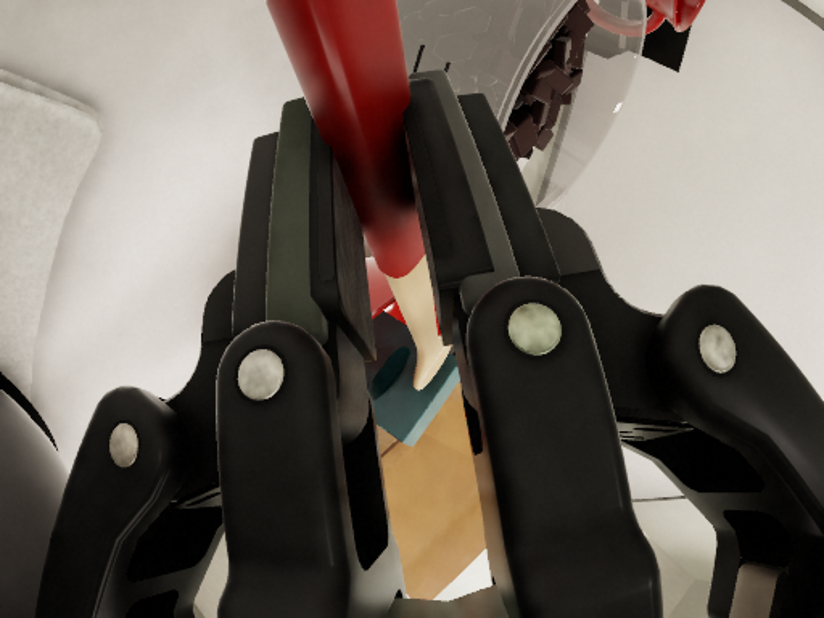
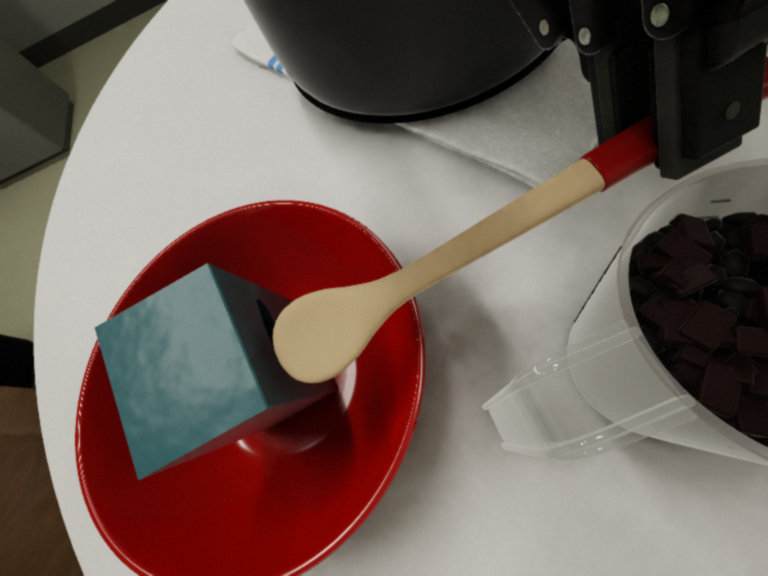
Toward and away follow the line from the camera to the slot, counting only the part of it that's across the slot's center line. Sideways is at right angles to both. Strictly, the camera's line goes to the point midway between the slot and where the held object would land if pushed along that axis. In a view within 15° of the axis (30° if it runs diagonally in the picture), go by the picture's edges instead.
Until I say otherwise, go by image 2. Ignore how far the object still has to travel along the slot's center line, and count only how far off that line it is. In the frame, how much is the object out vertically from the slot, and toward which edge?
8 mm, toward the bottom edge

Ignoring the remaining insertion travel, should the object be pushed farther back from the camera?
Yes.

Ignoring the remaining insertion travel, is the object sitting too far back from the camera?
No.

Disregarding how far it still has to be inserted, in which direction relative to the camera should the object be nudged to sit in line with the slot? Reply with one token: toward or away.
away
